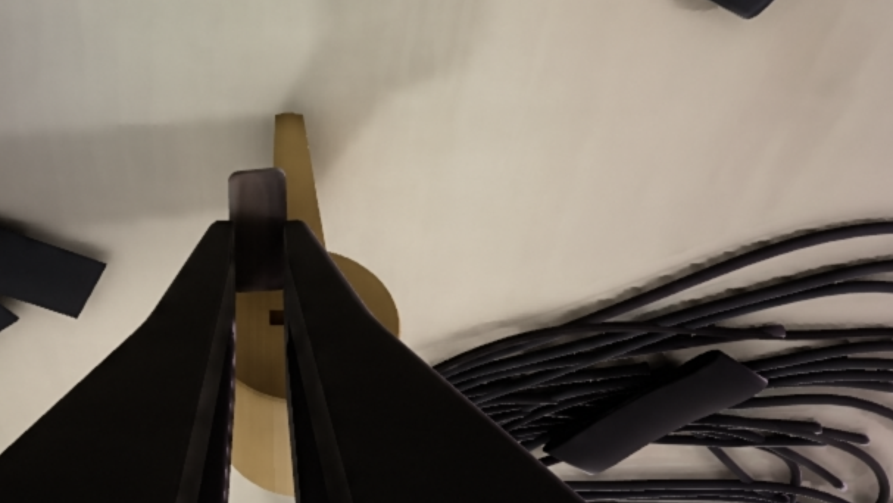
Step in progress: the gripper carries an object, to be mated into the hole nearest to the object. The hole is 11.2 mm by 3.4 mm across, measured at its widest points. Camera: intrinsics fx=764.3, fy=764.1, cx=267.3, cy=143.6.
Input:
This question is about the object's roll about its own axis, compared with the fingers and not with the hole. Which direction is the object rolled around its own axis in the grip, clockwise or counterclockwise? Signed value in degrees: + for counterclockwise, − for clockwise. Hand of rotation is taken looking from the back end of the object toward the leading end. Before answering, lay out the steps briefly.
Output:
Across its leading end, its midline runs from x=229, y=290 to x=288, y=287
Square in the fingers, that would run from x=229, y=290 to x=288, y=288
So it's rolled about 2° counterclockwise
Answer: 2
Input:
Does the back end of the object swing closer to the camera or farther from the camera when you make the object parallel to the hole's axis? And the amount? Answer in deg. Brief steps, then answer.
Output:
If it were straight, the object would be seen about 42° from end-on
It's seen about 58° from end-on
Its back end leans 58 - 42 = 16° farther from the camera, so its leading end points closer to the camera
Answer: closer, 16 degrees
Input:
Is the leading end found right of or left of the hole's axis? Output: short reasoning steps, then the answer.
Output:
Leading end at x=259, y=289, hole at x=302, y=316
Gap along the axis ≈ 13.0 mm
Pushed straight in, it lands at x=261, y=342
Its miss has a component of 41.4 px left
Scale that way ≈ 5.91 px/mm
Offset = 41.4 / 5.91 = 7.0 mm
Answer: left
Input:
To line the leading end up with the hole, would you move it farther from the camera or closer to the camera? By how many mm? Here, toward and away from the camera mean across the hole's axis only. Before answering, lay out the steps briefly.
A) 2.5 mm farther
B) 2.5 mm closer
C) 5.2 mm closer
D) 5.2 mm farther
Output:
Leading end at x=259, y=289, hole at x=302, y=316
Gap along the axis ≈ 13.0 mm
Pushed straight in, it lands at x=261, y=342
Its miss has a component of 24.8 px closer to the camera
Scale that way ≈ 4.73 px/mm
Offset = 24.8 / 4.73 = 5.2 mm
Answer: D
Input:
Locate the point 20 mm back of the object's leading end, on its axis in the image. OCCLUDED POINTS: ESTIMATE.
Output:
x=255, y=171
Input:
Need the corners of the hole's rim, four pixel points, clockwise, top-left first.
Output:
x=269, y=310, x=334, y=308, x=335, y=323, x=269, y=325
